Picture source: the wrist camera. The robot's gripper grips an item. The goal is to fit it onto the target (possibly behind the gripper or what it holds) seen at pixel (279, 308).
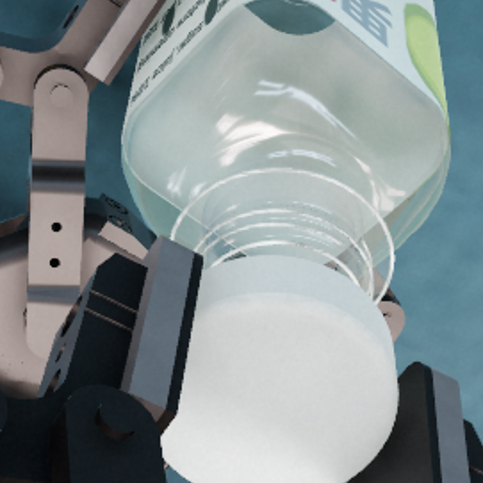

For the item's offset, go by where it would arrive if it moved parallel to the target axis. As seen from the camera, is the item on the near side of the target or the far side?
near
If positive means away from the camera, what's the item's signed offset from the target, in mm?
-20.1 mm
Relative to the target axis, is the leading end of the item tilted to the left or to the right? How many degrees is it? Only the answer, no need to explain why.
2 deg left
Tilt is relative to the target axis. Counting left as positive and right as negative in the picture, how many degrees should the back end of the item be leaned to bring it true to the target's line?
2°
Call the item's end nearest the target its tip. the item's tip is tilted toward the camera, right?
no
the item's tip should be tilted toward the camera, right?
yes
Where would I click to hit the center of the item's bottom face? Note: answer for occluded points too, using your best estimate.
(269, 363)
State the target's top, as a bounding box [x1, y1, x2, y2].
[193, 240, 365, 370]
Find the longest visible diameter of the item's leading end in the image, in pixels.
250
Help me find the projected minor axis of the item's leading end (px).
206
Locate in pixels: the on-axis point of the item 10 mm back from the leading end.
(270, 400)
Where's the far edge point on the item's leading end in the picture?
(265, 461)
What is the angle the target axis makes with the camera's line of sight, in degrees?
41
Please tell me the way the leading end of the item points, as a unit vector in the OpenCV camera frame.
[-0.06, -0.54, 0.84]
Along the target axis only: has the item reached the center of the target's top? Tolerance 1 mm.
no
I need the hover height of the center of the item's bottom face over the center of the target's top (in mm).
35.9
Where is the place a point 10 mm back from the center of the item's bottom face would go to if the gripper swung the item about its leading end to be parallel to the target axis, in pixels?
(267, 409)
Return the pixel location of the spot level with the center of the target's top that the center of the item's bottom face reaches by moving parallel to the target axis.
(276, 223)
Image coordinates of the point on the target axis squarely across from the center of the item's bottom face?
(272, 450)
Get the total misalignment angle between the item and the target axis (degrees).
10
